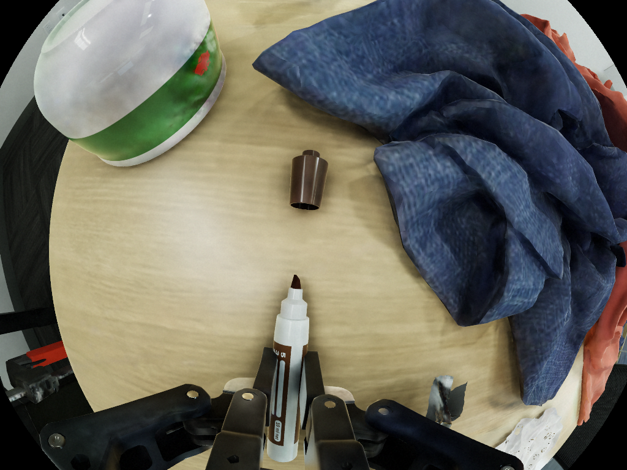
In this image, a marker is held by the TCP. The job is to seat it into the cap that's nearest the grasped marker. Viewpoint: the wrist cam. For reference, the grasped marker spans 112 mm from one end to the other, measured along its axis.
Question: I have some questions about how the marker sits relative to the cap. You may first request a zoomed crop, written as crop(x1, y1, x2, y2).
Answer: crop(200, 160, 400, 360)
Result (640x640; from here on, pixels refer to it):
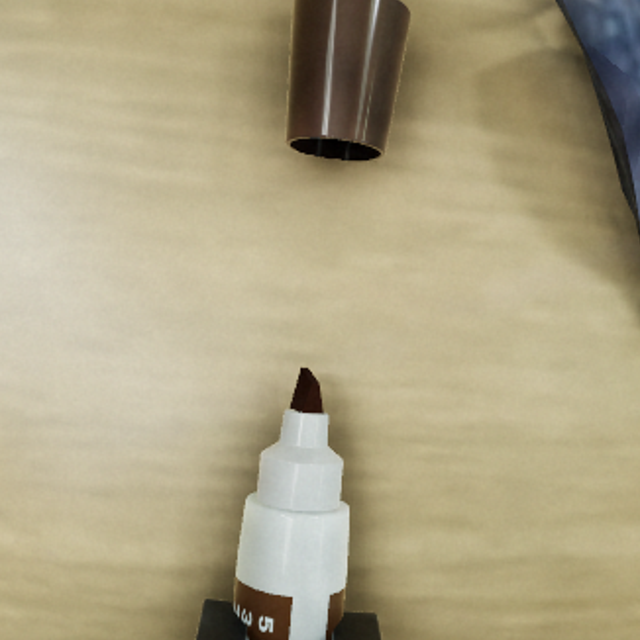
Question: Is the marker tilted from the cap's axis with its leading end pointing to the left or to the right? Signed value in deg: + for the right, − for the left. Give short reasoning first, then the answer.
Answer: Leading end at (309, 368)
30 mm back along its center line: (291, 558)
If it were straight, that would be at (289, 557)
The difference has a component of 1.7 px to the right
At about 6.51 px/mm, that's 1.7 / 6.51 = 0.3 mm
Its back end leans asin(0.3 / 30) = 1° that way, so its leading end points to the left
Final answer: -1
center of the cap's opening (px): (335, 149)
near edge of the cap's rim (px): (336, 139)
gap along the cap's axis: 33.3 mm
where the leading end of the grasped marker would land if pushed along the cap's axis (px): (333, 152)
